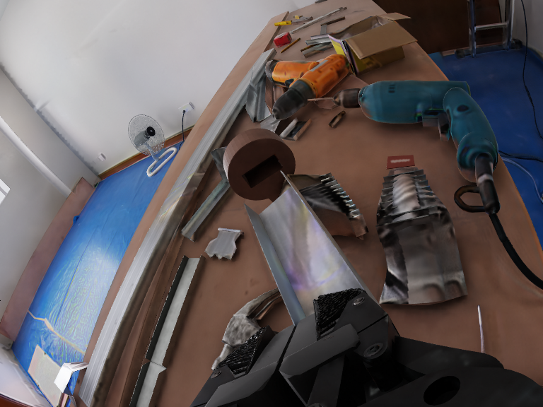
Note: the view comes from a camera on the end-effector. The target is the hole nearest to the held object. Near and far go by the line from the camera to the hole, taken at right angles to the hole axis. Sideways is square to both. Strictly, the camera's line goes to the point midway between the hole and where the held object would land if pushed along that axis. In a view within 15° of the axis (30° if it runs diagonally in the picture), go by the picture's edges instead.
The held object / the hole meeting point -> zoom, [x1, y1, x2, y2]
[150, 70, 430, 350]
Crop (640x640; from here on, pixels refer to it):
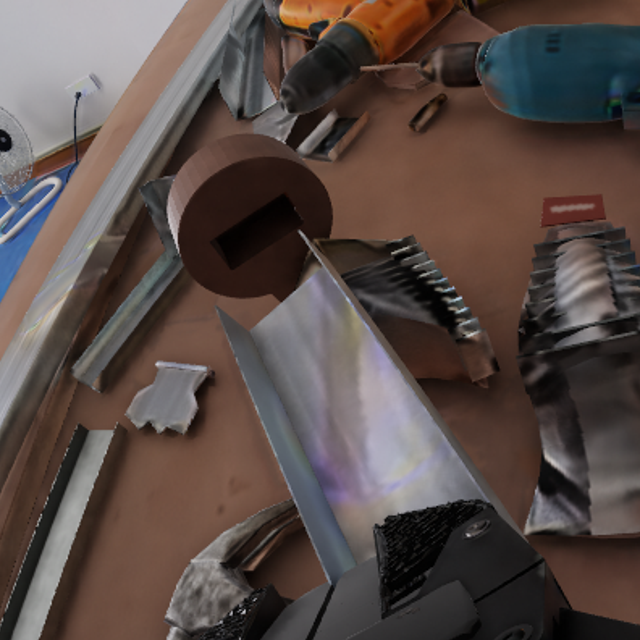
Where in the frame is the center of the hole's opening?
x=257, y=232
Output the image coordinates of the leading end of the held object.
x=272, y=283
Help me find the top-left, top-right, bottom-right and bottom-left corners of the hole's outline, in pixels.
x=209, y=241, x=285, y=191, x=305, y=222, x=231, y=271
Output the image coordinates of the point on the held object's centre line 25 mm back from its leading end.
x=293, y=319
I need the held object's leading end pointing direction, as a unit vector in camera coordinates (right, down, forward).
[-0.30, -0.54, 0.79]
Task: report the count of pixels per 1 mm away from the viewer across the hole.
1.7
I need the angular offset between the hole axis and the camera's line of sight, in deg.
33
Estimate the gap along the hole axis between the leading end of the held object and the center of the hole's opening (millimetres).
68
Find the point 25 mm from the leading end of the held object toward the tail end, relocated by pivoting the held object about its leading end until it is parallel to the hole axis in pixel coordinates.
x=293, y=321
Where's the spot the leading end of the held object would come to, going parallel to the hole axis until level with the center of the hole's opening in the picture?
x=229, y=204
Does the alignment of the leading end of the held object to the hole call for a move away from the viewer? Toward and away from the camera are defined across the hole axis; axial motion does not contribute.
yes
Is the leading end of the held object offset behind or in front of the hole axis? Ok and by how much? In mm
21 mm in front
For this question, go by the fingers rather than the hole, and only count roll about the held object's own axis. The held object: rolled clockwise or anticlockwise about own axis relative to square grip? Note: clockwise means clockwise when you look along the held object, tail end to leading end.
anticlockwise
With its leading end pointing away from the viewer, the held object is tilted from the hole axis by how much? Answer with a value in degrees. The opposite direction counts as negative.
2
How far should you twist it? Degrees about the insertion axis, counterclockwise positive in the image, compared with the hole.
-10
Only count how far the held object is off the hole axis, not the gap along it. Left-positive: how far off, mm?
5 mm
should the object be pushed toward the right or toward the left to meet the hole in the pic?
toward the right
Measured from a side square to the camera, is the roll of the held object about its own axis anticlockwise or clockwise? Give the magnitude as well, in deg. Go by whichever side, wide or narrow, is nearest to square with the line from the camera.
15° anticlockwise
